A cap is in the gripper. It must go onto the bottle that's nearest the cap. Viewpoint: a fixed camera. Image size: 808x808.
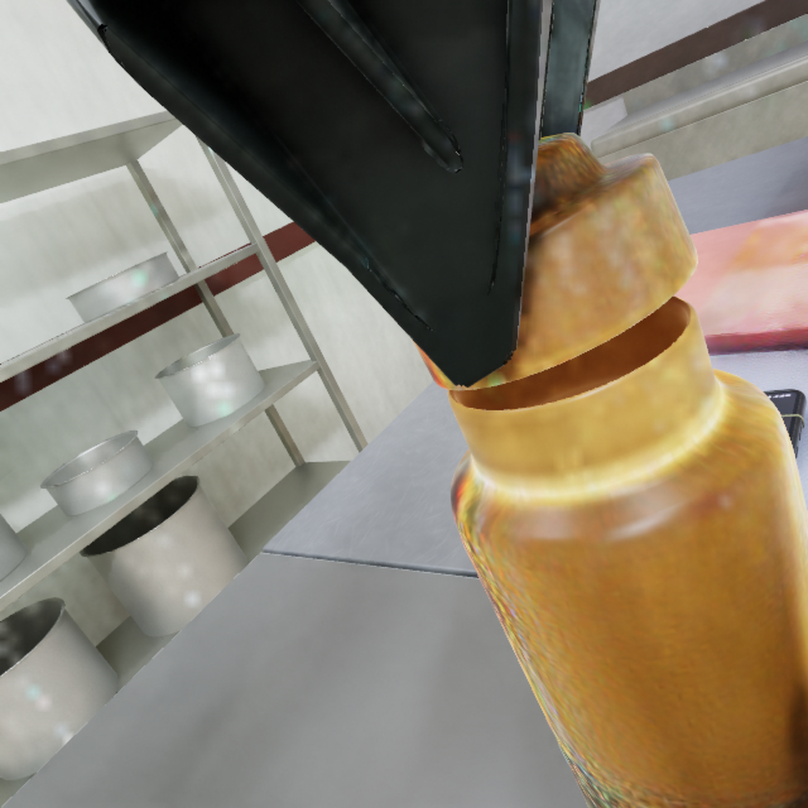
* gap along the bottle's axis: 5 mm
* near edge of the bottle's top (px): [579, 397]
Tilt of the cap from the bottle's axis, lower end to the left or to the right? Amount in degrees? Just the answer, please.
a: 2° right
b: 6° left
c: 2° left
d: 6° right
d
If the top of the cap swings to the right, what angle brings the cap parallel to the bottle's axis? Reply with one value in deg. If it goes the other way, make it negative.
6
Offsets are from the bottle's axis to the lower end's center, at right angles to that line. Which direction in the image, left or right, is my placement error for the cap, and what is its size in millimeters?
Right, 1 mm
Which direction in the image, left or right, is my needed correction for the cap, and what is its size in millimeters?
Left, 1 mm
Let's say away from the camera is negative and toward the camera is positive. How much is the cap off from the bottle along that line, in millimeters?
-5 mm
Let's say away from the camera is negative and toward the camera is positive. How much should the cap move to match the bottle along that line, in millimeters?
+5 mm
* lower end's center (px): [555, 317]
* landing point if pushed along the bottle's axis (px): [562, 337]
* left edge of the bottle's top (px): [445, 388]
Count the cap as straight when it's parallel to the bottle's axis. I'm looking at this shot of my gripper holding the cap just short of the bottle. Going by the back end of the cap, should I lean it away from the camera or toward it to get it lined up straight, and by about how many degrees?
Toward the camera, 2°
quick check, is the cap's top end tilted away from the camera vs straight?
yes
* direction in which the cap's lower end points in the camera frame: [0.48, 0.83, 0.27]
